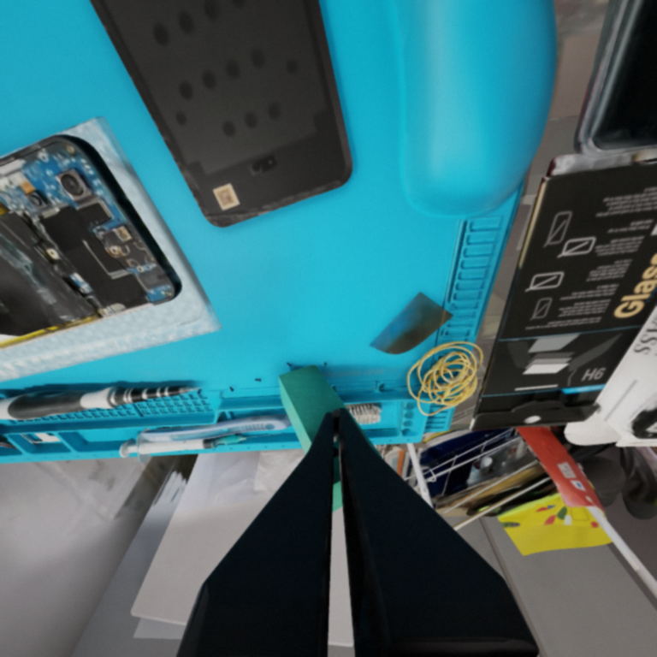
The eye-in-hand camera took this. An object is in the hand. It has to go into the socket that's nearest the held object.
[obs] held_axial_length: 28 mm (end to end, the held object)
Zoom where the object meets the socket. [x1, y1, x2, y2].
[280, 370, 380, 470]
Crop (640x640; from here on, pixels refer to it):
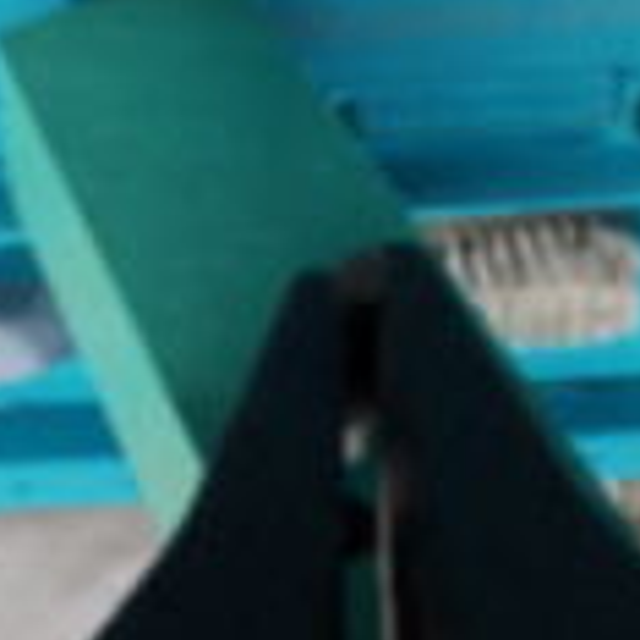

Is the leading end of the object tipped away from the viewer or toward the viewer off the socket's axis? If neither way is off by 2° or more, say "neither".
Away

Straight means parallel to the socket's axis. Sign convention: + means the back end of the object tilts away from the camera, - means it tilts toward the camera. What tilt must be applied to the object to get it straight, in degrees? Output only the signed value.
+10
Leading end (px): (353, 457)
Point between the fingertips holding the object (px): (357, 327)

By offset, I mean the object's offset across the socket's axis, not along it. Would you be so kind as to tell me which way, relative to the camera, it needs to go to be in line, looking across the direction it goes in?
Toward the camera

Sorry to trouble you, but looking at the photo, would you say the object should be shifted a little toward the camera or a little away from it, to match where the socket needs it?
toward
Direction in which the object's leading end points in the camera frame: [-0.01, 0.74, 0.67]
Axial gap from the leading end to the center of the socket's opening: 5 mm
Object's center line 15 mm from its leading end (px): (358, 365)
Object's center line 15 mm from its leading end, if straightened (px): (357, 331)
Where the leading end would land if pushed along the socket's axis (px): (352, 496)
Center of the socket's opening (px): (348, 527)
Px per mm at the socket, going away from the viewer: 12.5
